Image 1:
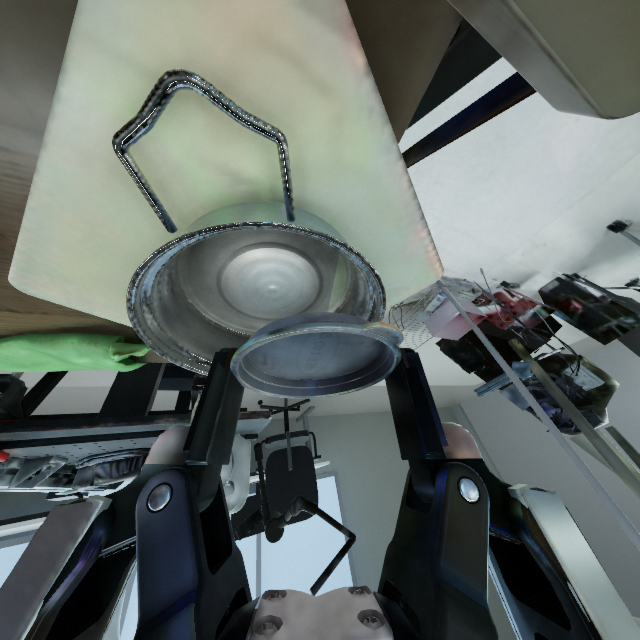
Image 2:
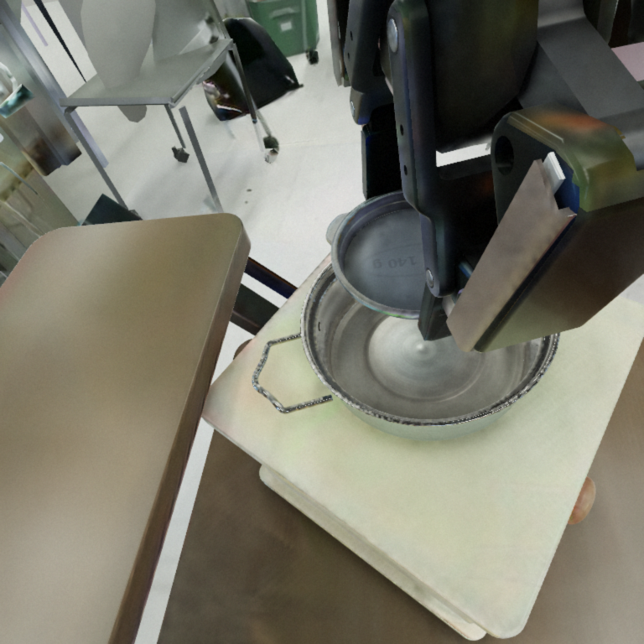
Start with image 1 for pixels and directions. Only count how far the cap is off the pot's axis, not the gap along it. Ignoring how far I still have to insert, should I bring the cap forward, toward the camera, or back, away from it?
I should bring it forward.
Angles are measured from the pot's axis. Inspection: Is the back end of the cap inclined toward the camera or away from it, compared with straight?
The back end is inclined 2° away from the camera.
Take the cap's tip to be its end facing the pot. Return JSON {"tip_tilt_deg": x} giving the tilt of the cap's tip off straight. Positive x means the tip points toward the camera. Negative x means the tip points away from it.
{"tip_tilt_deg": 2}
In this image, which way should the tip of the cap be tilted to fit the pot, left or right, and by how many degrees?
Left, 5 degrees
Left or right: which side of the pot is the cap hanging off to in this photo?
right
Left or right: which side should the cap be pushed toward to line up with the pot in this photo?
left
